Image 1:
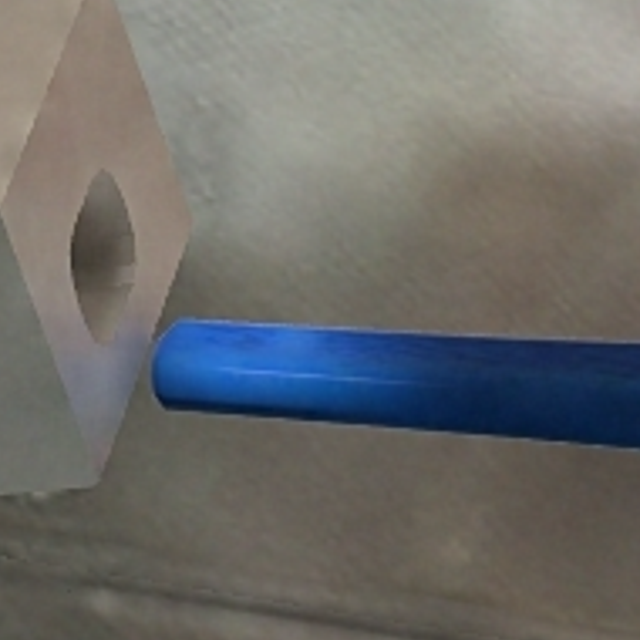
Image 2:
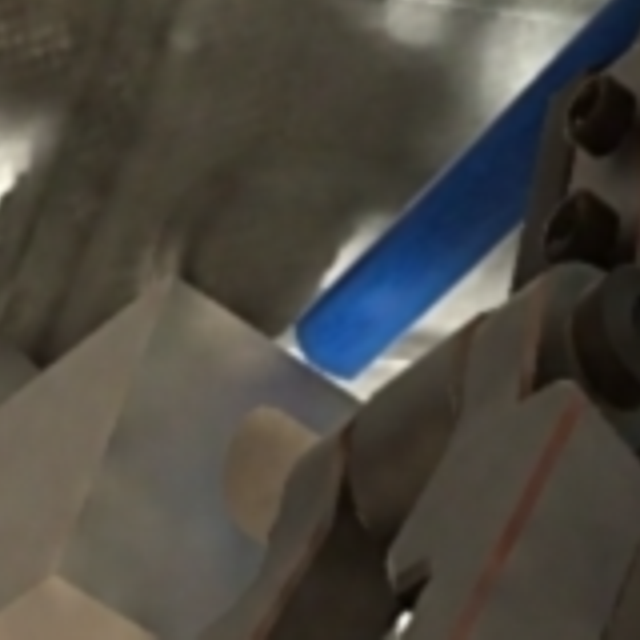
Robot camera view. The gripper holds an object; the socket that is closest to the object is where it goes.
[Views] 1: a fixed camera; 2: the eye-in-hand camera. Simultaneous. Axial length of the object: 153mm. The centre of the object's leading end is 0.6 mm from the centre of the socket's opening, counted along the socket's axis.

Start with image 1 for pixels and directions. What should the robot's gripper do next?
Tilt the object's back end 9° toward the top of the picture and 7° nearer to the camera, pivoting on its leading end. Shift the object 9.4 mm toward the top of the picture and 8.5 mm nearer to the camera. Then slide it straight in.
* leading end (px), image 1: [156, 364]
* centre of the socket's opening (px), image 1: [103, 257]
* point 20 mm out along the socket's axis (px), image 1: [328, 234]
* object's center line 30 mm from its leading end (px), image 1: [506, 384]
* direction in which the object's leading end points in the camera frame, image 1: [-0.96, -0.05, 0.27]
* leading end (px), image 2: [319, 354]
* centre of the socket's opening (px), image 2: [290, 487]
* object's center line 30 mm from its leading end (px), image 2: [503, 177]
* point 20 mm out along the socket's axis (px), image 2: [414, 404]
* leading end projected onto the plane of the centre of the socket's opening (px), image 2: [316, 357]
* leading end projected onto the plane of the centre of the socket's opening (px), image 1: [149, 364]

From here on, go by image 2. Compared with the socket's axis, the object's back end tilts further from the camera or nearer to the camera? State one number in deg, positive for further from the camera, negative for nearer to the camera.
8

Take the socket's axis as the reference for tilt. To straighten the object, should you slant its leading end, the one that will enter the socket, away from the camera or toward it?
away
